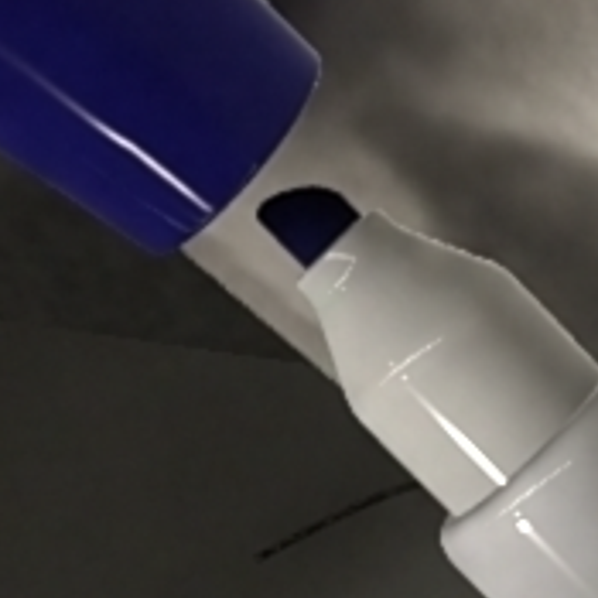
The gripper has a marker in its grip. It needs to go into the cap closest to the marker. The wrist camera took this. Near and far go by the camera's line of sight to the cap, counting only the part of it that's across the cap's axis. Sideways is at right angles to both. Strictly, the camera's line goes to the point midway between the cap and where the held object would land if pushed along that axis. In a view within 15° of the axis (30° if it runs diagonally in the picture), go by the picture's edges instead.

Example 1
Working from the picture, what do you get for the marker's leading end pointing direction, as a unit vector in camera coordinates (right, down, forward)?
[-0.68, -0.71, -0.21]
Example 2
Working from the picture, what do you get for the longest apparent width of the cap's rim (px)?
226
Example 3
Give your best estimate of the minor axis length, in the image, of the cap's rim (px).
51
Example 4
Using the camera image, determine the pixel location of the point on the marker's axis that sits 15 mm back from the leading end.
(446, 375)
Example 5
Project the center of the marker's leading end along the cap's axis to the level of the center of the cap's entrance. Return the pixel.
(228, 161)
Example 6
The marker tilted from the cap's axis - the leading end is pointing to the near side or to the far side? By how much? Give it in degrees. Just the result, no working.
17 degrees to the far side
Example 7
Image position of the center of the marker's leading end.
(270, 195)
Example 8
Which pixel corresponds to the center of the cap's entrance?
(235, 154)
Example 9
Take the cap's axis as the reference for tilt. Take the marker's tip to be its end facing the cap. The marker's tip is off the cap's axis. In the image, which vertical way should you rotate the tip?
Down
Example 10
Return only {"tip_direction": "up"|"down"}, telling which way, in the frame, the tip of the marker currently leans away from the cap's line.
{"tip_direction": "up"}
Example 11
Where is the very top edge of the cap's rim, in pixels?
(308, 67)
